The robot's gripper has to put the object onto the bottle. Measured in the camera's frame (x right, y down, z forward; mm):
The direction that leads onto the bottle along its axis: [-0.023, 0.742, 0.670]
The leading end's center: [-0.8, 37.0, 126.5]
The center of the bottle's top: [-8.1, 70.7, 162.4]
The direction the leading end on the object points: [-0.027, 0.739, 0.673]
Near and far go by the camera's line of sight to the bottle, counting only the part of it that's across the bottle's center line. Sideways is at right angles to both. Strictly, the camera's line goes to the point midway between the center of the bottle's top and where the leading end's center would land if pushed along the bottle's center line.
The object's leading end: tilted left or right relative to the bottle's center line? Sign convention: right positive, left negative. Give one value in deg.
0
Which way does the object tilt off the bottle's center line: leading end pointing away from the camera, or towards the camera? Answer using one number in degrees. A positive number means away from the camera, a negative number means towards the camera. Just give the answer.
0
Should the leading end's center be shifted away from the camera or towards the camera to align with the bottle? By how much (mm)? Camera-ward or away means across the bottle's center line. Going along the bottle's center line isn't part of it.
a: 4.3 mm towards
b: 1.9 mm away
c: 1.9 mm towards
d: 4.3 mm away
d
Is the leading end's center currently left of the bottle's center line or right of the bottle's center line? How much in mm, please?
Right, 6.1 mm
